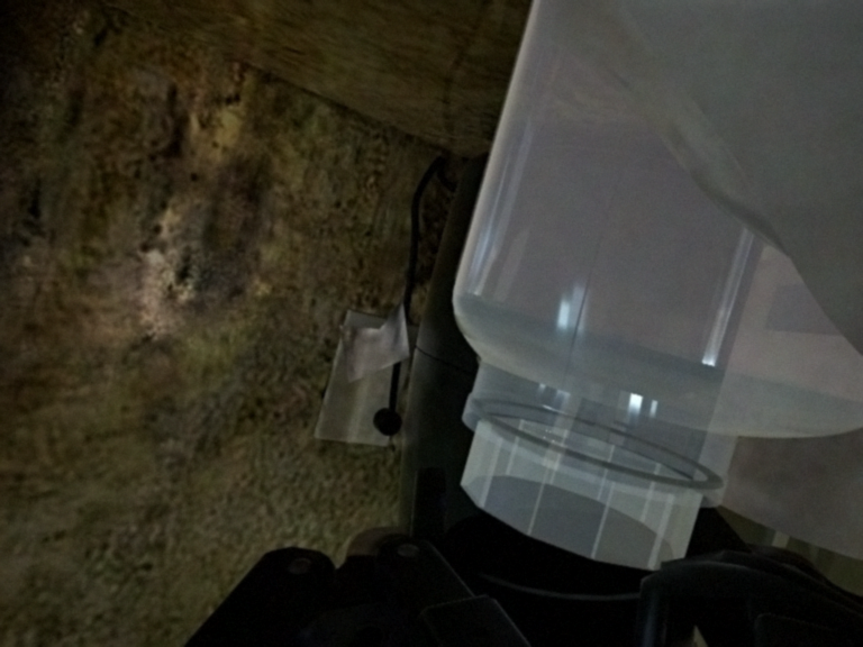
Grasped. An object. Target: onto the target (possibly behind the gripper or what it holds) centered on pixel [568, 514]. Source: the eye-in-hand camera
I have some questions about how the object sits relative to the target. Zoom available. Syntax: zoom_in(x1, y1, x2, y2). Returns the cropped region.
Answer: zoom_in(400, 287, 760, 647)
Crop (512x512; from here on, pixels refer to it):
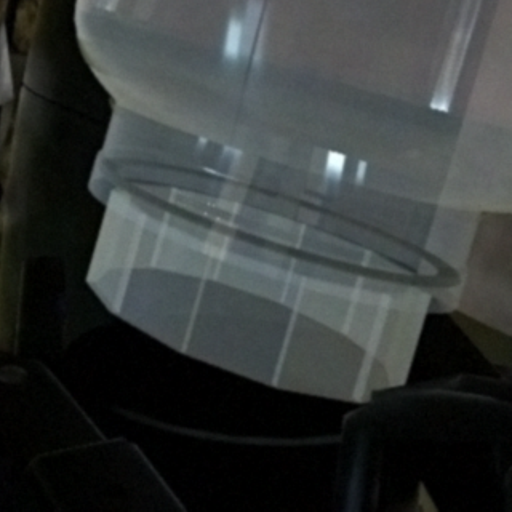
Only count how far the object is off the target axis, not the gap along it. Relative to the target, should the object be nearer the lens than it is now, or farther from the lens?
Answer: Nearer
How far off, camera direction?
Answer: 2.7 mm too far from the camera.
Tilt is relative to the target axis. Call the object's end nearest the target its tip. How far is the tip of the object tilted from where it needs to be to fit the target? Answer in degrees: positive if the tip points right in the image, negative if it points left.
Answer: -13.9°
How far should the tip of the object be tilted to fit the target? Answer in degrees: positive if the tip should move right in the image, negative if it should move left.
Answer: +13.9°
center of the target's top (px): (239, 323)
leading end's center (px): (233, 367)
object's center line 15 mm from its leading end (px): (230, 461)
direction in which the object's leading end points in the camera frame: [0.02, -1.00, -0.02]
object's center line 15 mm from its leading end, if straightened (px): (207, 457)
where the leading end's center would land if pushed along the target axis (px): (246, 321)
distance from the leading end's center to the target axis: 2.9 mm
